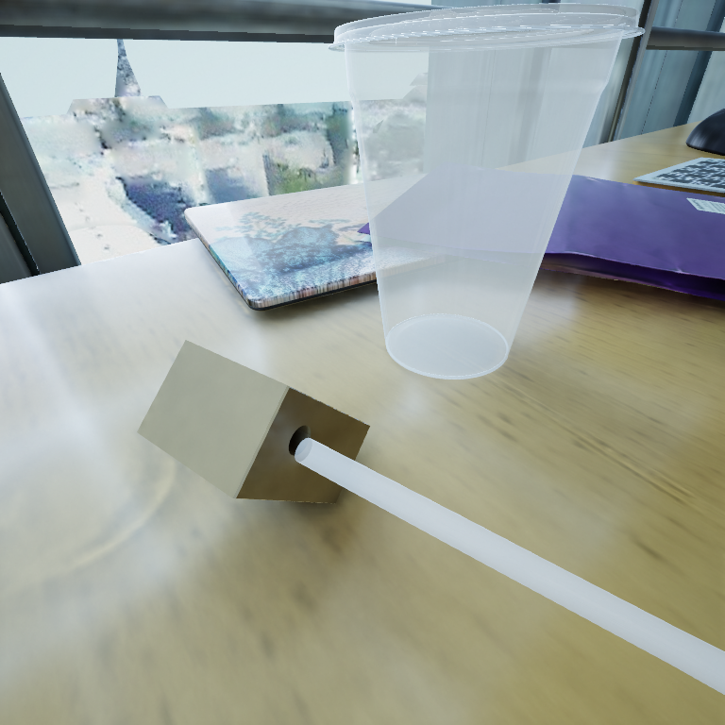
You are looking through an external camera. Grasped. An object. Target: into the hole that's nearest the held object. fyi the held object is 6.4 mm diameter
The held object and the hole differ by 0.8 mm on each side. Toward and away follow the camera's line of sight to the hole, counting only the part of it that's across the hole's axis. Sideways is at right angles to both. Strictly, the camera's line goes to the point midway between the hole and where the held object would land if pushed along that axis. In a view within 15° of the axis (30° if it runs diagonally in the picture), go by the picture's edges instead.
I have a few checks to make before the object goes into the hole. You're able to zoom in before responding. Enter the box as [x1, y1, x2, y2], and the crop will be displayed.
[260, 380, 430, 550]
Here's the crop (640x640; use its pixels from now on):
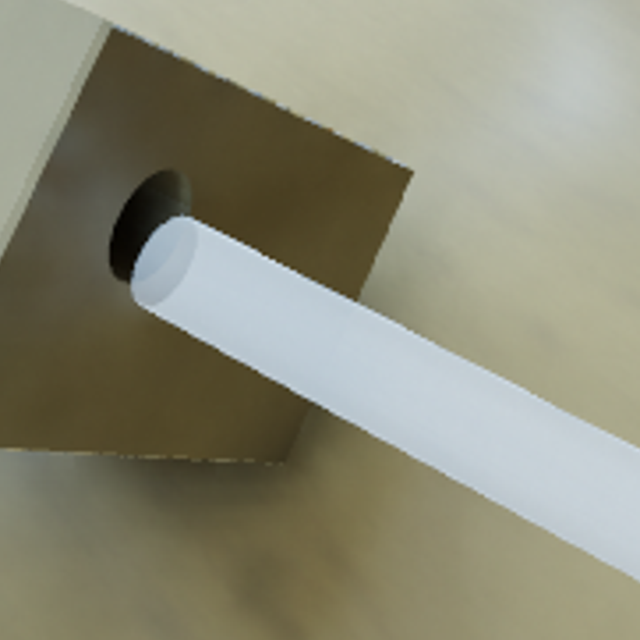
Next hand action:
Move the object 1.6 mm up in the image and 2.8 mm towards the camera. Then guide it straight in.
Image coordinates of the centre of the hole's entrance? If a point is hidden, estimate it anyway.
(151, 226)
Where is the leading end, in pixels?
(165, 261)
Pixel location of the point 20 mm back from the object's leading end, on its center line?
(412, 393)
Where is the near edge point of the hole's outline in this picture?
(121, 209)
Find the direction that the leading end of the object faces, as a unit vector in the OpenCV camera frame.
[-0.82, -0.30, 0.49]
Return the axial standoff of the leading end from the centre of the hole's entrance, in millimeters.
0.5
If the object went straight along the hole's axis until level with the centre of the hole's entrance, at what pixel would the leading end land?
(159, 258)
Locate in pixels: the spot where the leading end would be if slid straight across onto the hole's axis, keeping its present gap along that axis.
(157, 229)
